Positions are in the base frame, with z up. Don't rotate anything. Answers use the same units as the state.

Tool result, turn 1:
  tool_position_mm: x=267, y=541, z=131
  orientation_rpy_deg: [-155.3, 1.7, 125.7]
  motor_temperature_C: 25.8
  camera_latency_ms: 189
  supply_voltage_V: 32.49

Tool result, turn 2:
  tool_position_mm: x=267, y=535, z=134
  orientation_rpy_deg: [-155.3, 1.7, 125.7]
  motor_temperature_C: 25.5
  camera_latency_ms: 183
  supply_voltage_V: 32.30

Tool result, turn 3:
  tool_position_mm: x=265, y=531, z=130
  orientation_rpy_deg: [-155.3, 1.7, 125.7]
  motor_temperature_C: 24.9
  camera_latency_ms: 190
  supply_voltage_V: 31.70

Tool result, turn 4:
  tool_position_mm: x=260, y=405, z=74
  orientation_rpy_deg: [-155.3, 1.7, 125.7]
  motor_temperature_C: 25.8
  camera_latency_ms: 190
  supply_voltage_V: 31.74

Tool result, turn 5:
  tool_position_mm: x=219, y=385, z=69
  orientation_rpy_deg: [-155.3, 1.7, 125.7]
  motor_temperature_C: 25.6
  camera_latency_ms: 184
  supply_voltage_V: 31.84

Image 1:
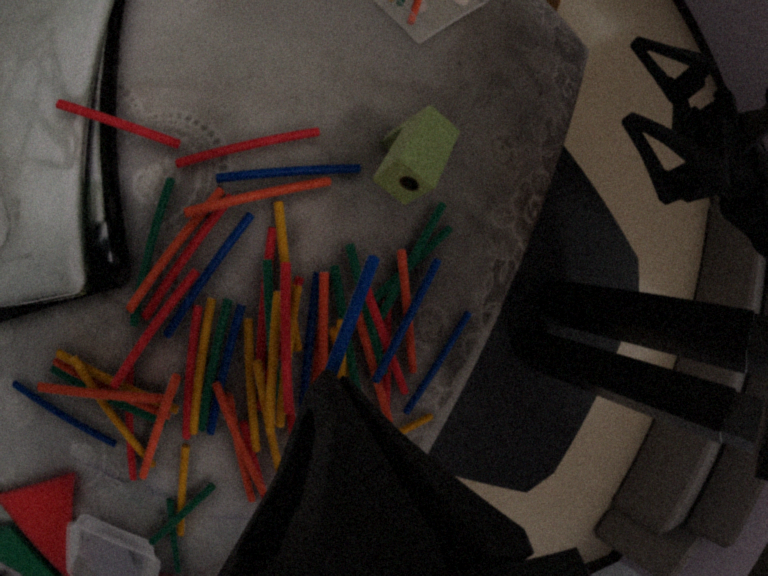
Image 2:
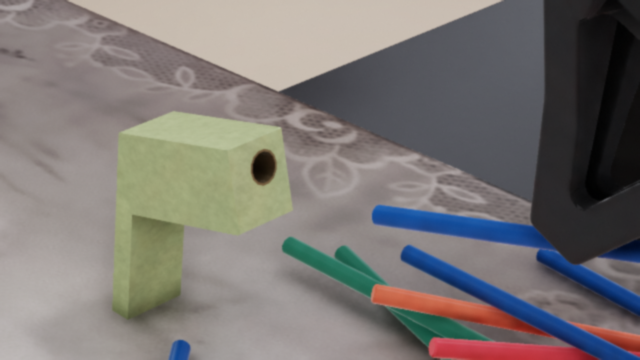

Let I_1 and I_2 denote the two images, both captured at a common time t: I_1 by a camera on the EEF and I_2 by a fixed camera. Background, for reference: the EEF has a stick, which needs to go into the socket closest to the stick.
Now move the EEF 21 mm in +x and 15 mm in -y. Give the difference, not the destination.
x=21, y=-15, z=0
